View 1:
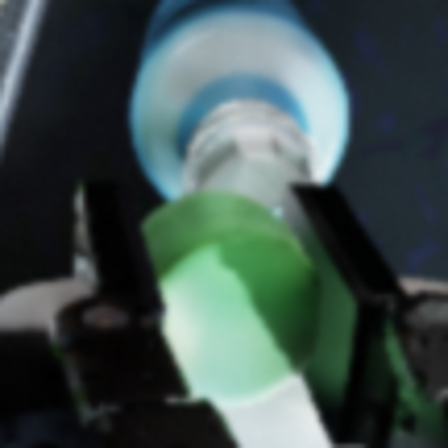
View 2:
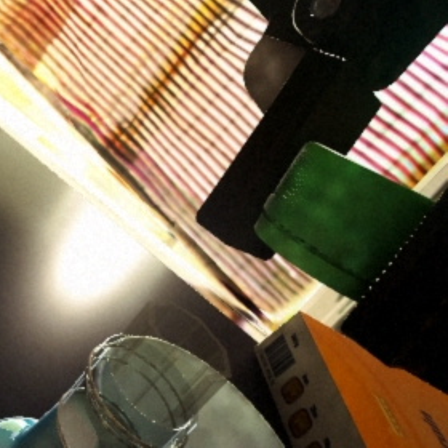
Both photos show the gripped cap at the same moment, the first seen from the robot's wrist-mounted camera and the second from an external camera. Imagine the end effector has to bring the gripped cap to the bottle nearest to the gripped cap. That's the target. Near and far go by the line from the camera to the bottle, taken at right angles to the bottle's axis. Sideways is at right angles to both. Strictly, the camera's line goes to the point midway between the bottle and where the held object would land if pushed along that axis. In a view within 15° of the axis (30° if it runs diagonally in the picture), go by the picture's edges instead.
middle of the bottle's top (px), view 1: [257, 210]
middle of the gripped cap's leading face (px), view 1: [208, 272]
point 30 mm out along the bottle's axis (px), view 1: [268, 273]
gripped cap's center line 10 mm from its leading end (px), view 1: [221, 299]
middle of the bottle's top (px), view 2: [188, 337]
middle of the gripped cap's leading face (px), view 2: [320, 266]
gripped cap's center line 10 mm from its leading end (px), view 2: [352, 218]
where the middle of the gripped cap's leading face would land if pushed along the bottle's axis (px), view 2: [218, 373]
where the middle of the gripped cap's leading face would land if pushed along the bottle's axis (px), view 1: [206, 212]
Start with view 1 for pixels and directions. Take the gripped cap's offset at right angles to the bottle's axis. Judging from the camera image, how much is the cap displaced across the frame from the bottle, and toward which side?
8.5 mm toward the left
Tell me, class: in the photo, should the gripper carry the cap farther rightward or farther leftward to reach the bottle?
It should carry it farther rightward.
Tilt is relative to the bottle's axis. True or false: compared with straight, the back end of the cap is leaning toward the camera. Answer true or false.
false
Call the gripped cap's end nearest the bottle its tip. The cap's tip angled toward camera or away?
toward
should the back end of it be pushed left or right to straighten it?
left
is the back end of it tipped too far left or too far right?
right
